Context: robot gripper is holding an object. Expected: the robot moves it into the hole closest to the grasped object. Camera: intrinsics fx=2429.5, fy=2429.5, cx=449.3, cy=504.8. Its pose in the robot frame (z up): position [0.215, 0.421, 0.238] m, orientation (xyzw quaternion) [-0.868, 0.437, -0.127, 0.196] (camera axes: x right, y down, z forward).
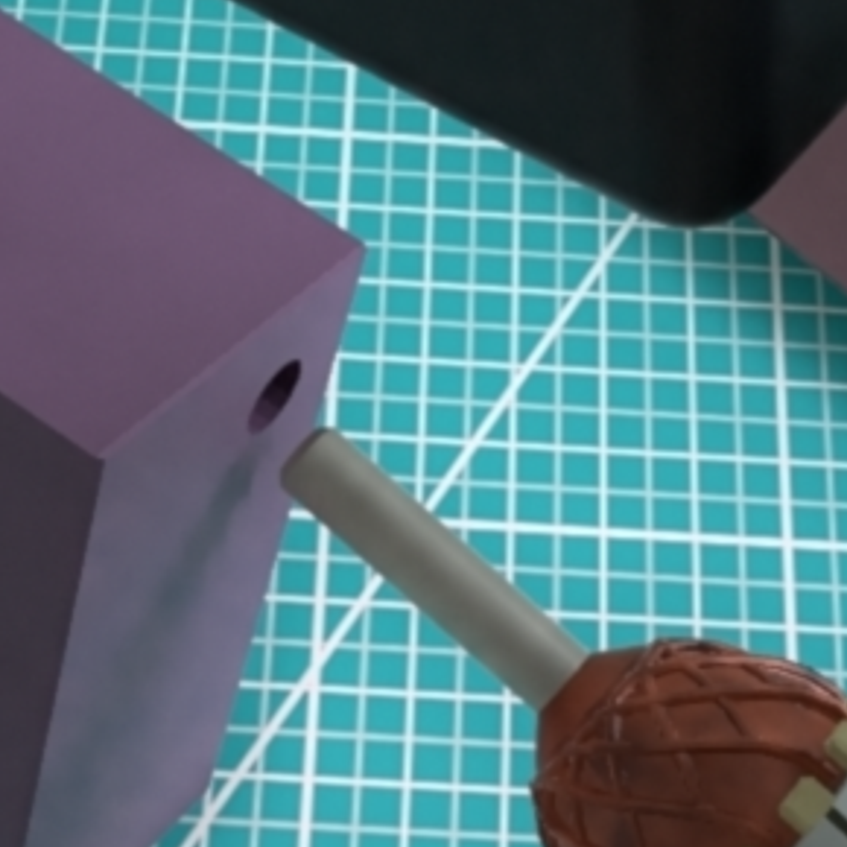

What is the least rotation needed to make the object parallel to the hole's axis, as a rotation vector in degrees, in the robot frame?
[-12, 0, 3]
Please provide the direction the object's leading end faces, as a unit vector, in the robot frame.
[0.05, 0.98, 0.21]
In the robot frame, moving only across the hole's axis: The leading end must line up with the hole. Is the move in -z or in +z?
+z
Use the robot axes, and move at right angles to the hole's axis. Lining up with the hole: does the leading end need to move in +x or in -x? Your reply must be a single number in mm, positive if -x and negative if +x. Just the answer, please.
-1
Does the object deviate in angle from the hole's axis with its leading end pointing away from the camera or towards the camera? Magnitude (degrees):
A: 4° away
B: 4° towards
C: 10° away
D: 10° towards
D
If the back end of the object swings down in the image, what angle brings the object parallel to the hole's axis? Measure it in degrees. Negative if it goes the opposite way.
-8
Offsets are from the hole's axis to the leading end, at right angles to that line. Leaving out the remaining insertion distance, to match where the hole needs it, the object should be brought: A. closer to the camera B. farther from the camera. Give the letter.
A
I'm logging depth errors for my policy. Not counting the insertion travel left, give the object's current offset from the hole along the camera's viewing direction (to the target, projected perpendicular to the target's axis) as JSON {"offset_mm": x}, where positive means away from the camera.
{"offset_mm": 2}
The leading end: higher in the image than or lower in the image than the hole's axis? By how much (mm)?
lower, 2 mm
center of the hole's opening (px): (274, 397)
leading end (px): (299, 450)
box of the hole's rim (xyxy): [246, 358, 302, 435]
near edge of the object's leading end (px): (294, 448)
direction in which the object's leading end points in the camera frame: [-0.75, -0.66, 0.05]
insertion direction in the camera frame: [-0.81, -0.54, 0.23]
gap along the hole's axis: 4 mm
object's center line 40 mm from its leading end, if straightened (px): (710, 727)
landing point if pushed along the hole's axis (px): (264, 426)
